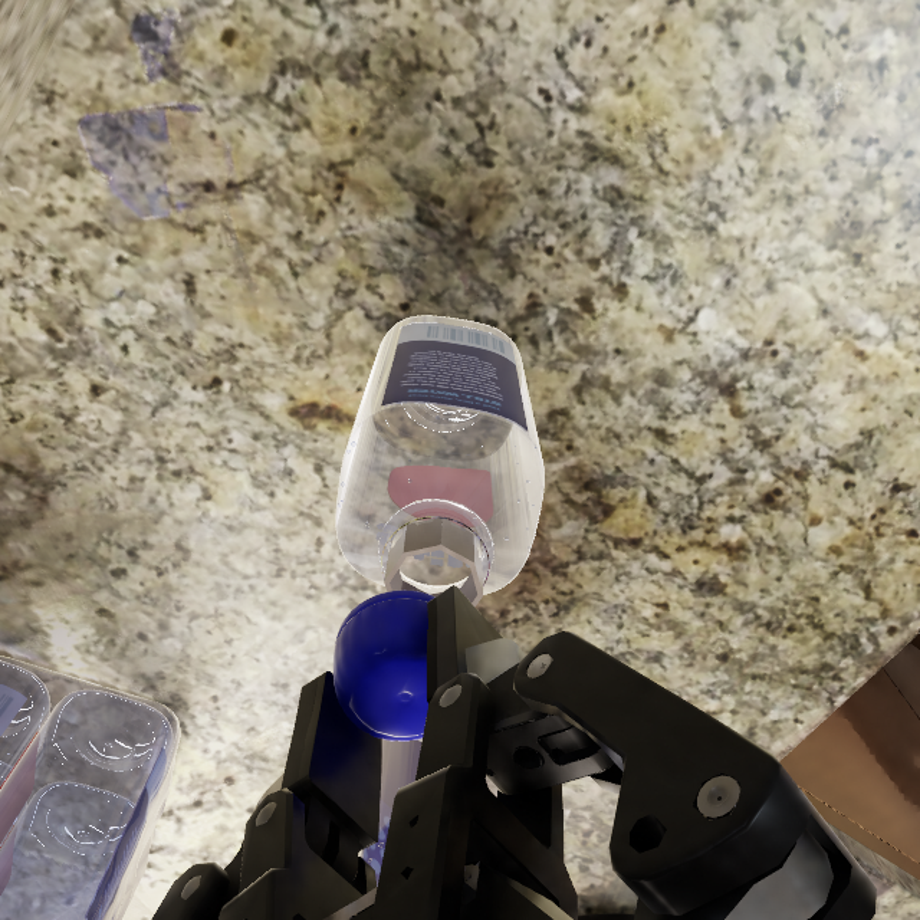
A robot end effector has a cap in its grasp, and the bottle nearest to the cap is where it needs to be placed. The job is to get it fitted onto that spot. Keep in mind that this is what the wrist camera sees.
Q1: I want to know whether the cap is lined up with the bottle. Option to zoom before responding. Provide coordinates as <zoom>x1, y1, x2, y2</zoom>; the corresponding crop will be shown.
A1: <zoom>320, 490, 560, 730</zoom>
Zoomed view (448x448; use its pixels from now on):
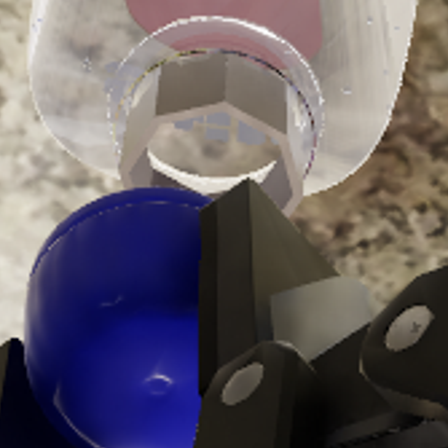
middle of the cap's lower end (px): (150, 280)
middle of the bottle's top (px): (211, 184)
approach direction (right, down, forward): [0.00, -0.38, 0.92]
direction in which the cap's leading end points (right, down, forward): [-0.10, -0.45, 0.89]
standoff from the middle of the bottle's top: 25 mm
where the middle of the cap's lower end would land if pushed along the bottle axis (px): (162, 180)
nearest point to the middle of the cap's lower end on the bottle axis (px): (205, 284)
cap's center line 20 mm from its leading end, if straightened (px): (139, 377)
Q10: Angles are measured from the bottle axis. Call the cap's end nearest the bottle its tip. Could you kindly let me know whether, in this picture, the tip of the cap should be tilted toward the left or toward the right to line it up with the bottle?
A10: The tip should be tilted toward the right.
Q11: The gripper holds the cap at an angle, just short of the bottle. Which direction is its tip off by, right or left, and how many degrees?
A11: Left, 6 degrees
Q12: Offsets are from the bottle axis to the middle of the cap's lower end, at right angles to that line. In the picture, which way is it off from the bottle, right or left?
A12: left
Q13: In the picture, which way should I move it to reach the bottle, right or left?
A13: right
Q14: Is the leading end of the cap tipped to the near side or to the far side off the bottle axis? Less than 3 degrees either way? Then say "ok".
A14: near side
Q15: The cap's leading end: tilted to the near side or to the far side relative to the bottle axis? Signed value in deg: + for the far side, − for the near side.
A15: -4
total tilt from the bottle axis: 7 degrees
